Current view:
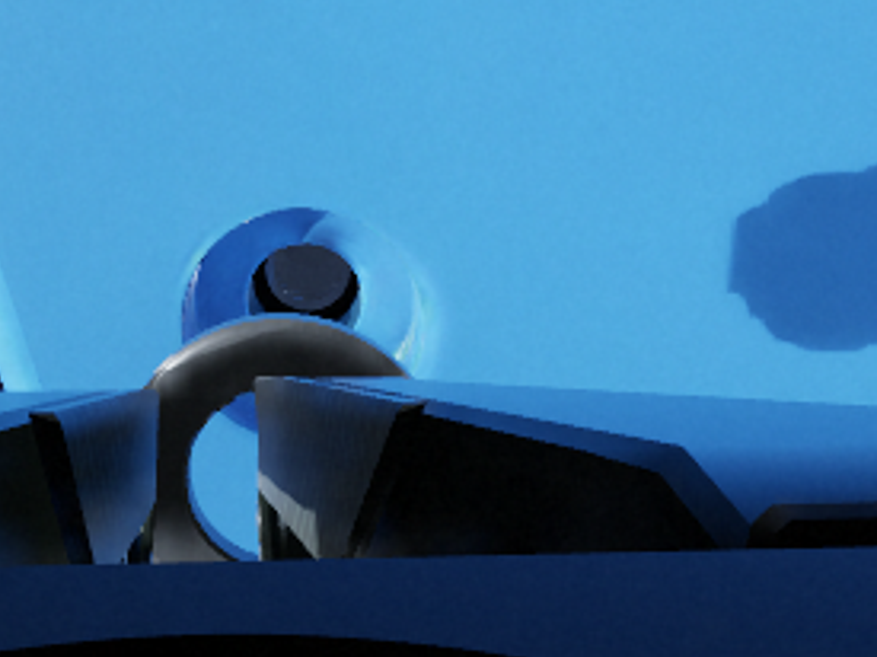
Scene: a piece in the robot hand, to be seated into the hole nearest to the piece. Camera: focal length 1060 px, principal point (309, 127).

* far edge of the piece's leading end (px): (271, 619)
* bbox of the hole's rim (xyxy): [182, 209, 422, 441]
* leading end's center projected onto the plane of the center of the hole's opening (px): (301, 258)
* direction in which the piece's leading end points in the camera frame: [0.03, -0.13, 0.99]
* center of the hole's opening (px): (302, 327)
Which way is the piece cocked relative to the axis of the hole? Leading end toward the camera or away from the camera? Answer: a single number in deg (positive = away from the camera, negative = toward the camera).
0
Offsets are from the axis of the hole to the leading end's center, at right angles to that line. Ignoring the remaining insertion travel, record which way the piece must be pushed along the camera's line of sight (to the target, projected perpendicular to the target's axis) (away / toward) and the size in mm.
Away, 12 mm
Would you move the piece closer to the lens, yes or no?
No
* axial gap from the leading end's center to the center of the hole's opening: 77 mm
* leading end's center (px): (283, 468)
